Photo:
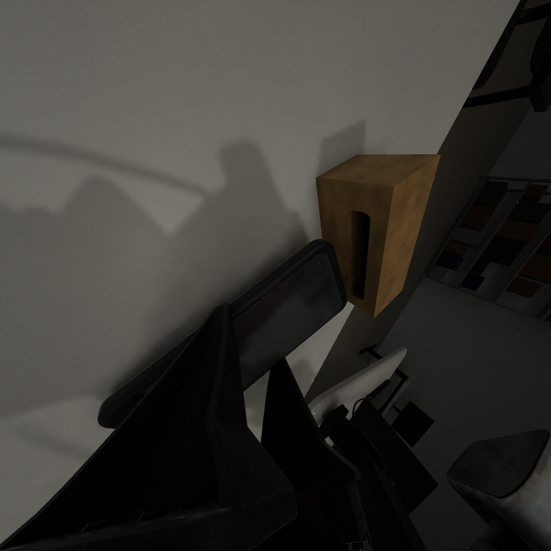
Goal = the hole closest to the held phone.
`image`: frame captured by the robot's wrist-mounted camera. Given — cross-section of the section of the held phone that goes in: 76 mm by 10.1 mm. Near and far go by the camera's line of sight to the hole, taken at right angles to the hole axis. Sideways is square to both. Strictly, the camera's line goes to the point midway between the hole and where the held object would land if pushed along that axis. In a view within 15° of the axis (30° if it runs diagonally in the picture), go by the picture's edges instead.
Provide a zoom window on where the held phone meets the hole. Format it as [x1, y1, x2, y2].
[210, 120, 470, 380]
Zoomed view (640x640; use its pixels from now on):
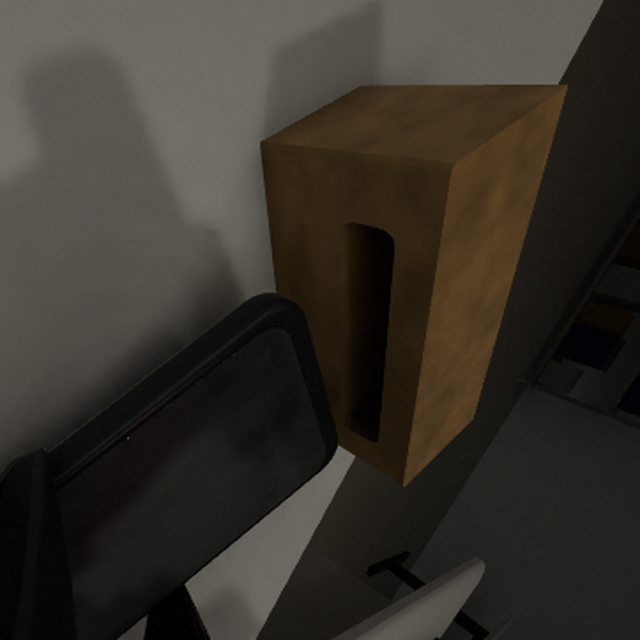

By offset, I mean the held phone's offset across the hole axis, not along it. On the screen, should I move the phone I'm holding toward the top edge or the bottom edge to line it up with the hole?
bottom

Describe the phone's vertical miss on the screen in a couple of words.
Too far up

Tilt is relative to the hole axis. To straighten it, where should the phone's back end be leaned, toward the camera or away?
It should be leaned toward the camera.

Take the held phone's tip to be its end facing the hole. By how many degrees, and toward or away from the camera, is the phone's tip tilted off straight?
12 degrees, toward the camera.

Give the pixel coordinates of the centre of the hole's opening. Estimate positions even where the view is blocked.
(362, 350)

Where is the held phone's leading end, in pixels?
(316, 377)

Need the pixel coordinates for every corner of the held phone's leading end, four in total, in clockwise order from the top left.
(281, 289), (306, 302), (343, 444), (324, 429)

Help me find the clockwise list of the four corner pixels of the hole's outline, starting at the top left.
(340, 219), (396, 232), (378, 446), (340, 424)

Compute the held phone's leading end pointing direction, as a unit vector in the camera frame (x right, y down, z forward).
[0.79, -0.61, 0.09]

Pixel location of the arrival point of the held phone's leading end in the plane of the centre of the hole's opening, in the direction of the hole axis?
(356, 345)

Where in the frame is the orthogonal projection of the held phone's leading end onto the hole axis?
(322, 382)
